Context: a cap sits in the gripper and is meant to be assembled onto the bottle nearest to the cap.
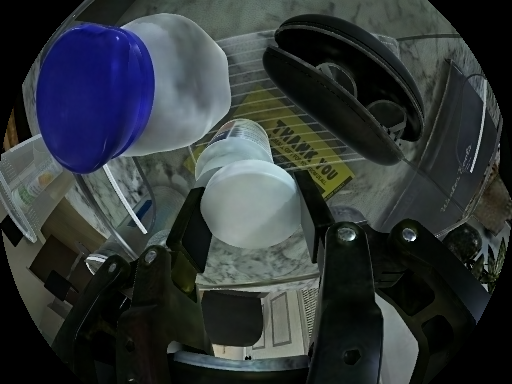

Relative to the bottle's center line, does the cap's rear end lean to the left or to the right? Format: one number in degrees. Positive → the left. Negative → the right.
0.7
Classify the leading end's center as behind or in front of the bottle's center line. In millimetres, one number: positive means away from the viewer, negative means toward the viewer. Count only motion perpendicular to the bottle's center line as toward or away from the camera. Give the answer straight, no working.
-4.1
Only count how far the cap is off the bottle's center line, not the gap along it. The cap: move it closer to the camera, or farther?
Farther
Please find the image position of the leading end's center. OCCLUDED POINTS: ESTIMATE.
(252, 202)
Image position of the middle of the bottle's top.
(230, 201)
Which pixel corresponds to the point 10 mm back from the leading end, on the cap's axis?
(251, 217)
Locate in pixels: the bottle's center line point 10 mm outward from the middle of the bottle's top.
(227, 214)
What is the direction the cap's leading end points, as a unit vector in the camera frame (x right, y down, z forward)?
[0.01, -0.58, 0.82]
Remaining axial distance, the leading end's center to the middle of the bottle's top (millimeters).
4.5 mm
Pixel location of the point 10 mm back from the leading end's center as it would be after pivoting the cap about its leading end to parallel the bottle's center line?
(251, 216)
